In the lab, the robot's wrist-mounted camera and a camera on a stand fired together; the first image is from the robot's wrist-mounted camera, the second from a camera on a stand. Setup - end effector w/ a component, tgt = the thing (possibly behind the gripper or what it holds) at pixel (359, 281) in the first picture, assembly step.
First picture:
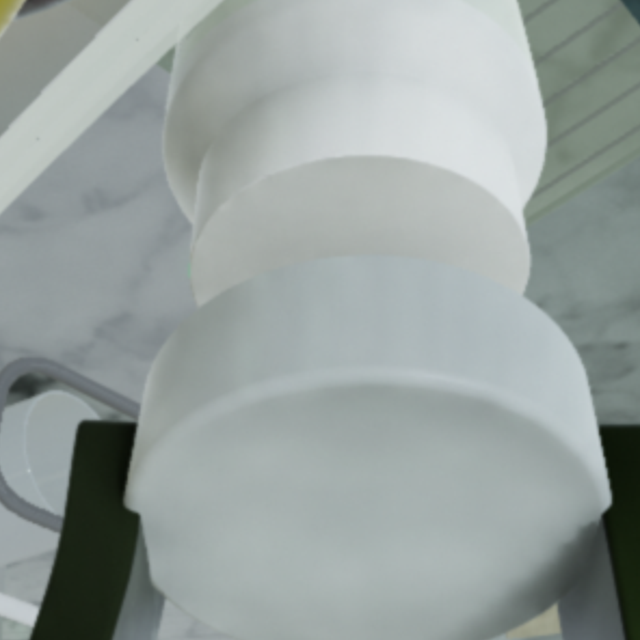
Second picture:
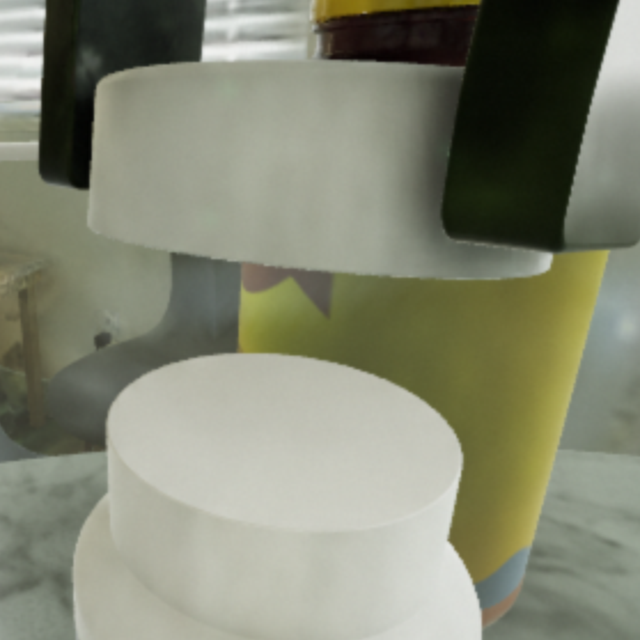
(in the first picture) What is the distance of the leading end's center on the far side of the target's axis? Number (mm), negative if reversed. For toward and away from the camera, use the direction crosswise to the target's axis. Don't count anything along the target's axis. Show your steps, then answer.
The first picture: leading end at (366,427), target at (359,281)
The second picture: leading end at (296,240), target at (272,419)
Let g be the gap along the axis, d the offset away from the first picture's camera, and s the offset to the right in the first picture
s ≈ 0.1 mm
In the first picture it looks 15.3 mm out along the axis: 0.76 g + 0.65 d = 15.3
In the second picture it looks 20.2 mm out along the axis: 0.87 g - 0.42 d - 0.26 s = 20.2
Solving: g = 22.1 mm, d = -2.3 mm
Answer: -2.3
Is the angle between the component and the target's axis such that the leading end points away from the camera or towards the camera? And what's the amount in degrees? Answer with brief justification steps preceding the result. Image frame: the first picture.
If it were straight, the component would be seen about 57° from end-on
It's seen about 48° from end-on
Its back end leans 57 - 48 = 9° towards the camera, so its leading end points away from the camera
Answer: Away, 9°
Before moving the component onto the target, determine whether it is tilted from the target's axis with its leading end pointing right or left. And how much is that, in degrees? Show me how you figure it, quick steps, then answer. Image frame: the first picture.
Leading end at (366,427)
10 mm back along its center line: (367,502)
If it were straight, that would be at (369,510)
The difference has a component of 1.8 px left
At about 10.1 px/mm, that's 1.8 / 10.1 = 0.2 mm
Its back end leans asin(0.2 / 10) = 1° that way, so its leading end points right
Answer: Right, 1°
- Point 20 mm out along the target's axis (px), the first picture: (364,421)
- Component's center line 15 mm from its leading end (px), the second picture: (317,98)
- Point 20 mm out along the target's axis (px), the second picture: (282,263)
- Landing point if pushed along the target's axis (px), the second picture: (283,413)
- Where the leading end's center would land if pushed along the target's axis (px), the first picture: (360,269)
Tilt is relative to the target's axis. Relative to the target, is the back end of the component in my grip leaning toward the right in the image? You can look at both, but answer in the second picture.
Yes
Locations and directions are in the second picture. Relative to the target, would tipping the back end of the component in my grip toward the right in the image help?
No
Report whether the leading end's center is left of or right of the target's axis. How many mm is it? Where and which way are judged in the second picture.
Right, 1.3 mm
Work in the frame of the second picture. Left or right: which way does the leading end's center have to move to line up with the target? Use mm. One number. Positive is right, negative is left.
-1.3
